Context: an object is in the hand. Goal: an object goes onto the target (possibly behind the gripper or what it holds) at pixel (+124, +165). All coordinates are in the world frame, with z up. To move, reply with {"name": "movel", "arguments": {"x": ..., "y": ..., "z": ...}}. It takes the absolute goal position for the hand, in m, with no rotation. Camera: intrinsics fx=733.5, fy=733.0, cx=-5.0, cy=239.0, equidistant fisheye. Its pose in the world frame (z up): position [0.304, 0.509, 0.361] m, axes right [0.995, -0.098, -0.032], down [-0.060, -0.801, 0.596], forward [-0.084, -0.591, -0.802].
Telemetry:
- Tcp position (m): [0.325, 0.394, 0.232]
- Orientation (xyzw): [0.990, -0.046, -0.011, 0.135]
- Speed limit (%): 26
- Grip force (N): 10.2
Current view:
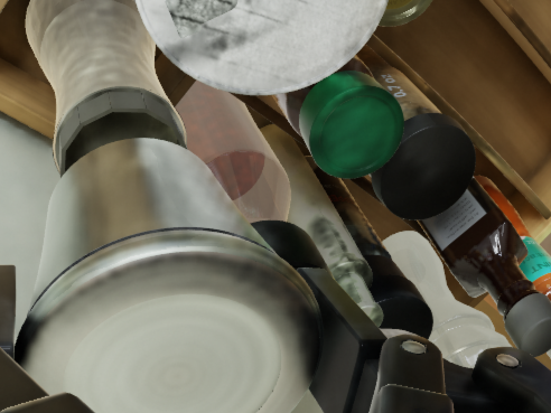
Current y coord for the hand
0.394
